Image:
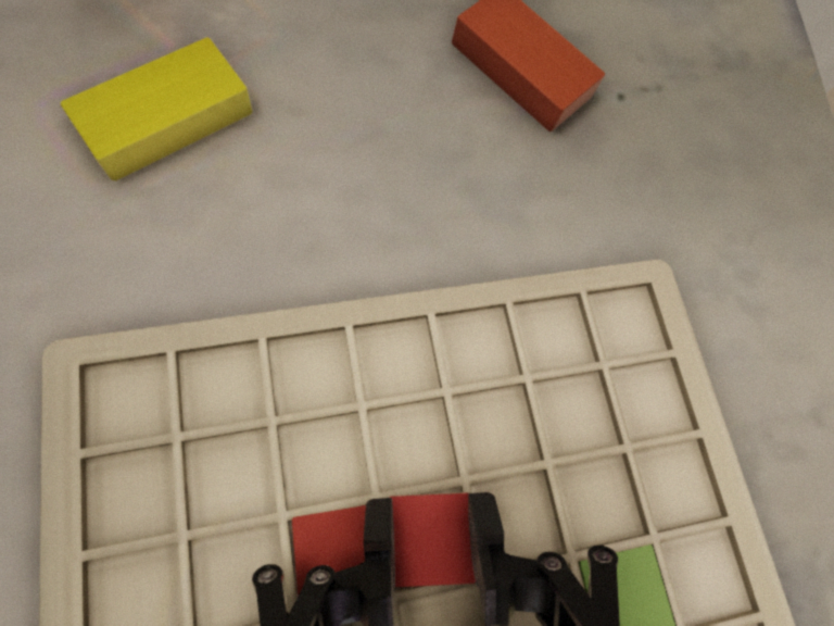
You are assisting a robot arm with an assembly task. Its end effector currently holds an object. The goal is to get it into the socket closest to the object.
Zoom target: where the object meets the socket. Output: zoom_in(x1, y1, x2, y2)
zoom_in(300, 406, 520, 626)
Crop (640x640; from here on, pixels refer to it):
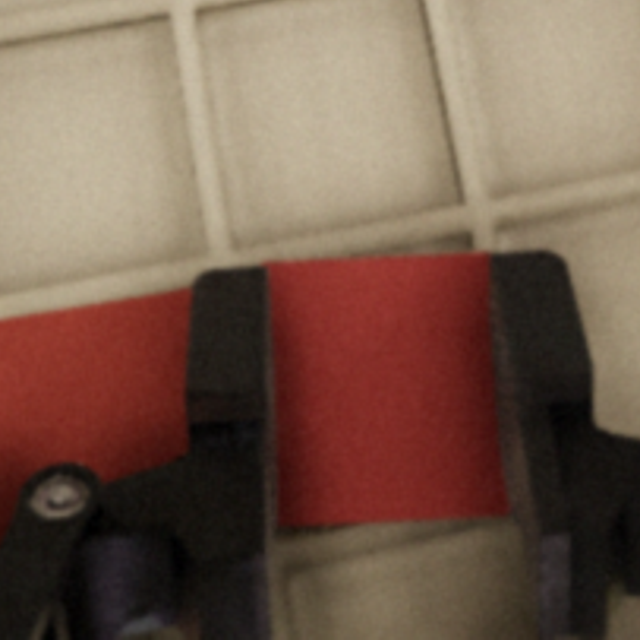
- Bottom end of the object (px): (382, 382)
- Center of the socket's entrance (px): (379, 381)
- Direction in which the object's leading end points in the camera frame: [-0.01, 0.26, 0.97]
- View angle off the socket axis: 9°

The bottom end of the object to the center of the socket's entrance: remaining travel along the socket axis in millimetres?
Unclear when looking along the axis: about 0 to 6 mm. A look from the side would settle it.
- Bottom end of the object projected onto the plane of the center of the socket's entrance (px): (379, 381)

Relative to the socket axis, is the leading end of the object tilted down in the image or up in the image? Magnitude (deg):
Up, 3°

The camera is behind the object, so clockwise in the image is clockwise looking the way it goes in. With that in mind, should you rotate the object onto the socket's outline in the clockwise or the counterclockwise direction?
Rotate it in the counterclockwise direction.

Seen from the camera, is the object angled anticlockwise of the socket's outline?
No
